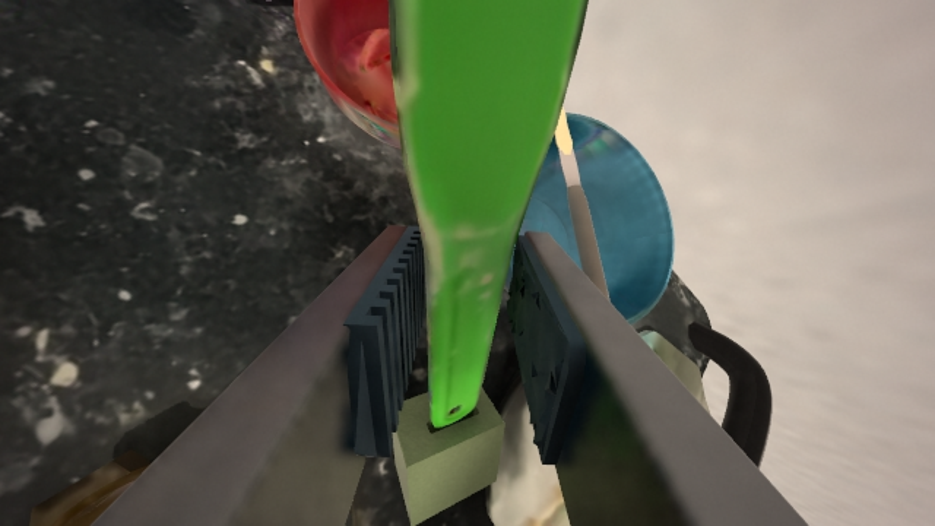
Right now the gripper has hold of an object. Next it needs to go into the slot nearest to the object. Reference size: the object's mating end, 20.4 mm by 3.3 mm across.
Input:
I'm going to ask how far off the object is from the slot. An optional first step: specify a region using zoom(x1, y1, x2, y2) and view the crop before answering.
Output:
zoom(320, 260, 580, 520)
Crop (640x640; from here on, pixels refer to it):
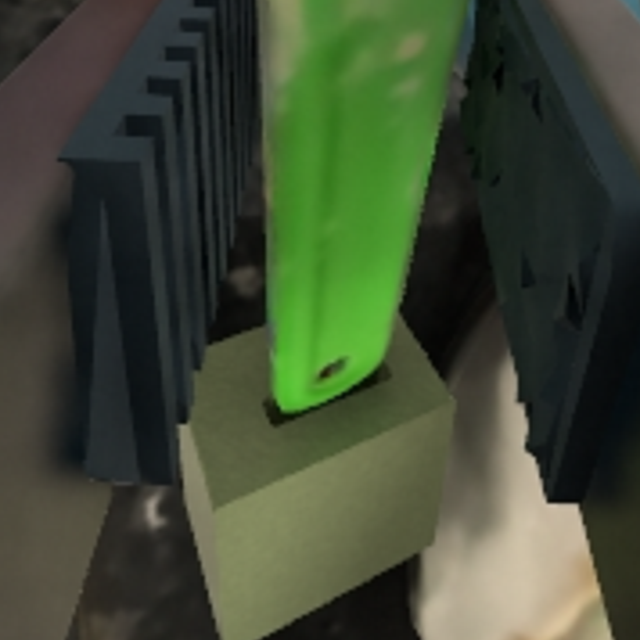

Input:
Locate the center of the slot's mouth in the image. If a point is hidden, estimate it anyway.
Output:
(328, 388)

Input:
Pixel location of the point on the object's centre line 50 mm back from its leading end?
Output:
(348, 216)

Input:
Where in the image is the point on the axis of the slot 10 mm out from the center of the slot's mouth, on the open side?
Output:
(330, 348)

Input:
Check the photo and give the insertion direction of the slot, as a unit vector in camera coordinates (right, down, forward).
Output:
[-0.05, 0.90, 0.44]

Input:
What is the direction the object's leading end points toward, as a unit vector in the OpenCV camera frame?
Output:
[-0.08, 0.76, 0.64]

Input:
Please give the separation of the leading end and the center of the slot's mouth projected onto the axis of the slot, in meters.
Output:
0.0027 m

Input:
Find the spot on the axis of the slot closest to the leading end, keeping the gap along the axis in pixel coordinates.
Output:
(329, 378)

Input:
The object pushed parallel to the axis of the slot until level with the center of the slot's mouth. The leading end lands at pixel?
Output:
(329, 399)

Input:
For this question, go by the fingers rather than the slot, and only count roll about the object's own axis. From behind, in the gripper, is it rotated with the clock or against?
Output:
against

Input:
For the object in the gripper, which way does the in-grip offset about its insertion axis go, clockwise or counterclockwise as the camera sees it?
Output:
counterclockwise

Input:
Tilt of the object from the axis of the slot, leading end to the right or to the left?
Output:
Left

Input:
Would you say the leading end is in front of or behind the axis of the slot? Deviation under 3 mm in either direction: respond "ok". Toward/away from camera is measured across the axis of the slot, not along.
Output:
ok

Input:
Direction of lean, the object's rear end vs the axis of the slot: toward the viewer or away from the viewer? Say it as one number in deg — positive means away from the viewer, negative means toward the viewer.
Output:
-14
